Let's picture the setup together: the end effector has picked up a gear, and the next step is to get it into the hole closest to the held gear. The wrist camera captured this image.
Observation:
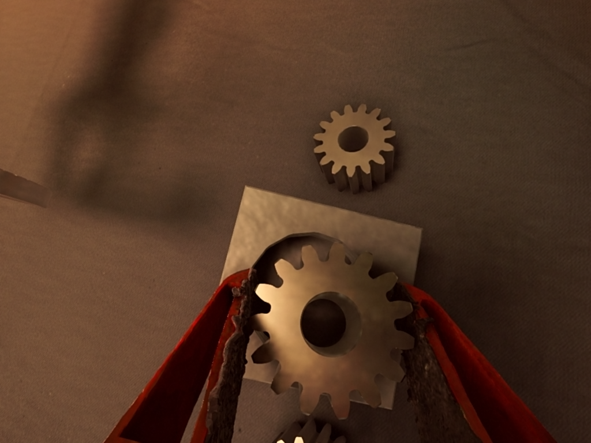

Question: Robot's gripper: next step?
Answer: Swing the gear's back end 4 degrees right and 10 degrees toward the bottom of the picture, pivoting on its leading end. Move the gear 3.8 mm left and 8.2 mm toward the top of the picture. Then push it straight in.

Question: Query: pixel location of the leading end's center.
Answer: (322, 322)

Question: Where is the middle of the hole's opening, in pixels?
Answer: (309, 295)

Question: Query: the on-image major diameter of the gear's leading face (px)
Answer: 137 px

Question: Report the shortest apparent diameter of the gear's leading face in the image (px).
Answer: 129 px

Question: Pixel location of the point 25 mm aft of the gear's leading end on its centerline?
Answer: (331, 323)

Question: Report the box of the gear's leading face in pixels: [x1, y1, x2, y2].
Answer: [258, 258, 387, 394]

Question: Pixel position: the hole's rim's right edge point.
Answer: (372, 295)

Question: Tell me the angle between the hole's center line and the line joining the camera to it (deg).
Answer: 9 degrees

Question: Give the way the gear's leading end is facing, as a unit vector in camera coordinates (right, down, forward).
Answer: [-0.01, 0.30, 0.96]

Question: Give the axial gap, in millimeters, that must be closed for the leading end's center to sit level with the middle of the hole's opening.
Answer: Hard to tell from nearly end-on: probably 2 to 14 mm. A look from the side would settle it.

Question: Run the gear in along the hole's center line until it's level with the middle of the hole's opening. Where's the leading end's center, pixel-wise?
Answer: (320, 320)

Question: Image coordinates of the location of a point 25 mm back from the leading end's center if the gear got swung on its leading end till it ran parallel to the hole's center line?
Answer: (339, 341)

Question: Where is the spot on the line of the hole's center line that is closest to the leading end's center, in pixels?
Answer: (310, 296)

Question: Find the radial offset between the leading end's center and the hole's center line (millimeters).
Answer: 9.1 mm
